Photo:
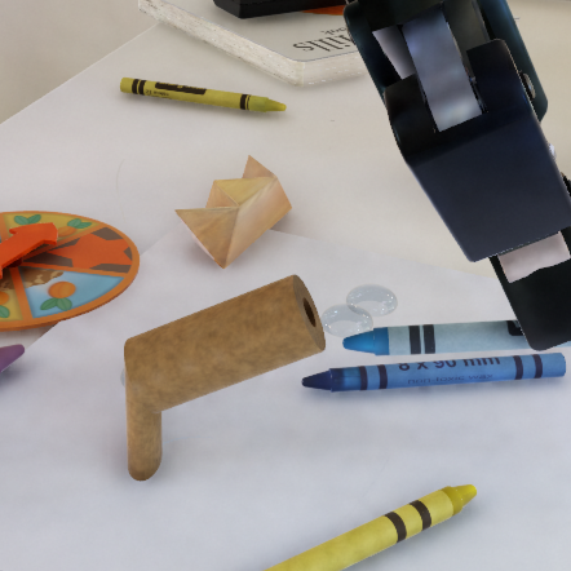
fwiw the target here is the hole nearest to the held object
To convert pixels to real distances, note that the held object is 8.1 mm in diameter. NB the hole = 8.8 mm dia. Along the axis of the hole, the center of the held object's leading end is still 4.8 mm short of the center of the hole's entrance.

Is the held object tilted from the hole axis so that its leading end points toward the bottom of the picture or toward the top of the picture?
Up
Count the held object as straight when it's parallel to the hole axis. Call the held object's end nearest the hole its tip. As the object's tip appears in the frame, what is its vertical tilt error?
Tip tilted up
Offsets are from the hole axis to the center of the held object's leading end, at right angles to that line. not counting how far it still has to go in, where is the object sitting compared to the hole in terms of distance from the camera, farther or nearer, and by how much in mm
farther, 3.4 mm
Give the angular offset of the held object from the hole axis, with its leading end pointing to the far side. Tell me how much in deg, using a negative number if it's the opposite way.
-8.9
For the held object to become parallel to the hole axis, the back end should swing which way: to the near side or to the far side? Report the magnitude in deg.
Near side, 8.9 deg
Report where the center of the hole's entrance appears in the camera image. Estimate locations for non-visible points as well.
[309, 312]
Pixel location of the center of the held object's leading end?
[342, 343]
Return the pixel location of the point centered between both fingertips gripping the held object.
[567, 323]
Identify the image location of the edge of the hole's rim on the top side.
[303, 297]
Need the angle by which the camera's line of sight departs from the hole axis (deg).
78.2 deg
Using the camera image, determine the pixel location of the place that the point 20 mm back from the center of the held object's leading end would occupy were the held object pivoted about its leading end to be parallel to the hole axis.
[410, 318]
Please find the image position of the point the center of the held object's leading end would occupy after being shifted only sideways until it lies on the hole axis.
[325, 306]
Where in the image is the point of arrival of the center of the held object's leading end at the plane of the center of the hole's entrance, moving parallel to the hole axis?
[326, 349]
